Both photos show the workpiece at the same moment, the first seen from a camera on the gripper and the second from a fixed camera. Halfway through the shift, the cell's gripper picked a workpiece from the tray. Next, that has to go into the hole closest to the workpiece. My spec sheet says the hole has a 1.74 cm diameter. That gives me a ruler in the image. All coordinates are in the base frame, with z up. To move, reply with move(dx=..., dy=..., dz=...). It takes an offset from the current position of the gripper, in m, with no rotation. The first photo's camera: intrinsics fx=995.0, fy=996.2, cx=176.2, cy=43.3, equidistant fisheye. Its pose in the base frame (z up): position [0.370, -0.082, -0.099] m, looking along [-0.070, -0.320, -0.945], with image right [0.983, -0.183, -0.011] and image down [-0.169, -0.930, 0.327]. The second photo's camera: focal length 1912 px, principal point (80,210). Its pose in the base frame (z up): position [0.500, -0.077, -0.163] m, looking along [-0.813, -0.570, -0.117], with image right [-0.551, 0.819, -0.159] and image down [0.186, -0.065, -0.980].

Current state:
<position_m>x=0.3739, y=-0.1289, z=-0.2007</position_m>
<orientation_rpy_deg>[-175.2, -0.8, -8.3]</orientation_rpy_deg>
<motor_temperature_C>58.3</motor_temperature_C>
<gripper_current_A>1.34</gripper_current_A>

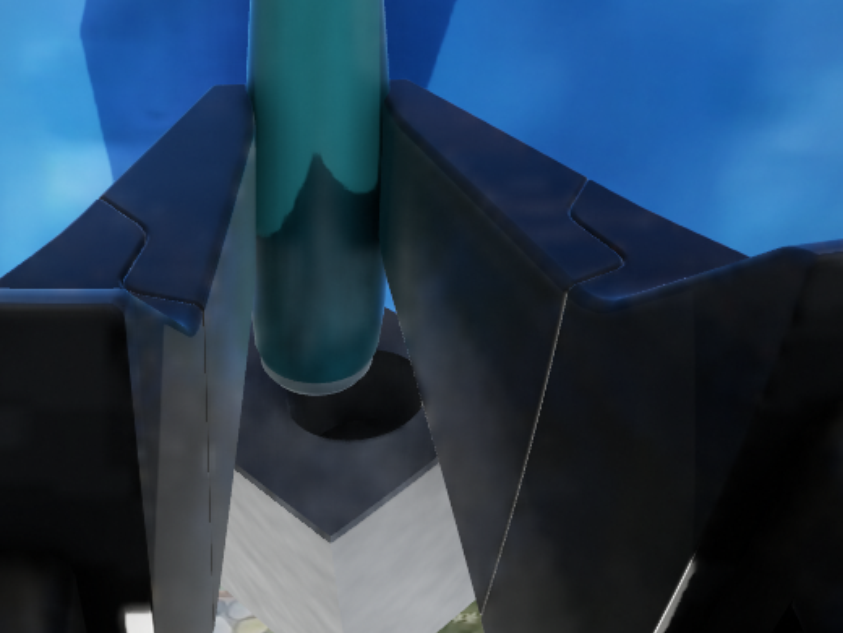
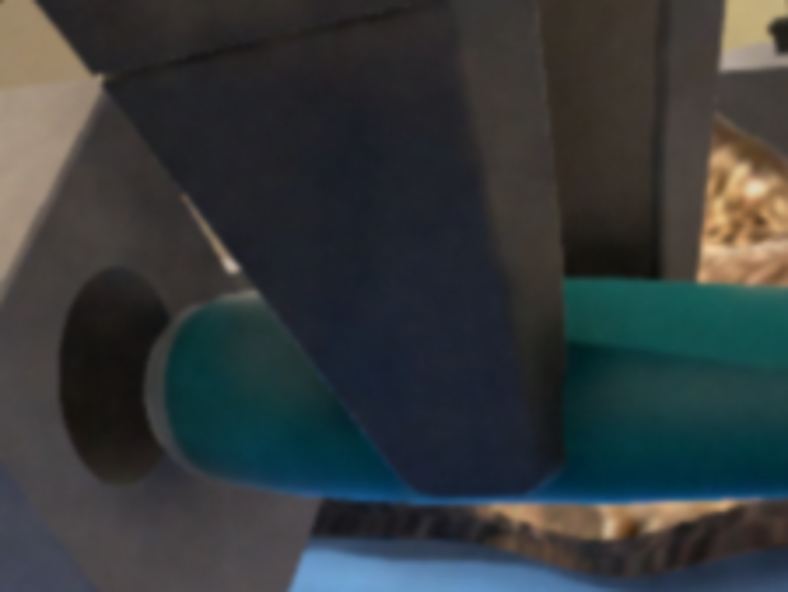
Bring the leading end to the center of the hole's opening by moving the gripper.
move(dx=0.0044, dy=-0.0029, dz=0.0023)
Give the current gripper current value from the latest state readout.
1.34 A
